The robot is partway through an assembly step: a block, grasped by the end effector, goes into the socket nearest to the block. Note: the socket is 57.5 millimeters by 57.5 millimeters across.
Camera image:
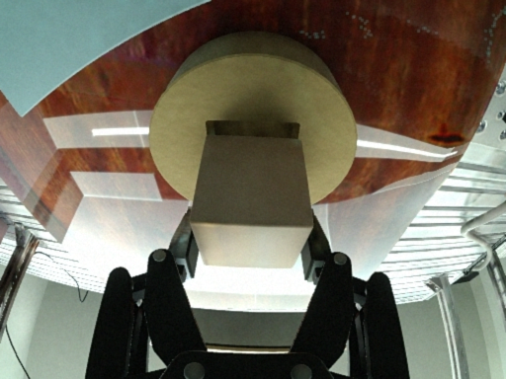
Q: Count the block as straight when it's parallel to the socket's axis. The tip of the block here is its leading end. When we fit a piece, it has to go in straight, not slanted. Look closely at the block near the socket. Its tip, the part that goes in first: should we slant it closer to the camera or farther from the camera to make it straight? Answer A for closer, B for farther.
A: B
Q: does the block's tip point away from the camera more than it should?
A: no
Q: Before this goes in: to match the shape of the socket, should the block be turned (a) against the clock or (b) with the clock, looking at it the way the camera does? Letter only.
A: a
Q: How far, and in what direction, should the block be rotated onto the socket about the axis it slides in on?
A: 2 degrees counterclockwise
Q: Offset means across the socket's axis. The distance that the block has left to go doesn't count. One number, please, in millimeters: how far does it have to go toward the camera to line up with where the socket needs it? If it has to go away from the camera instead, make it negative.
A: +3.4 mm
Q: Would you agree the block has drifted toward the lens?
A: No
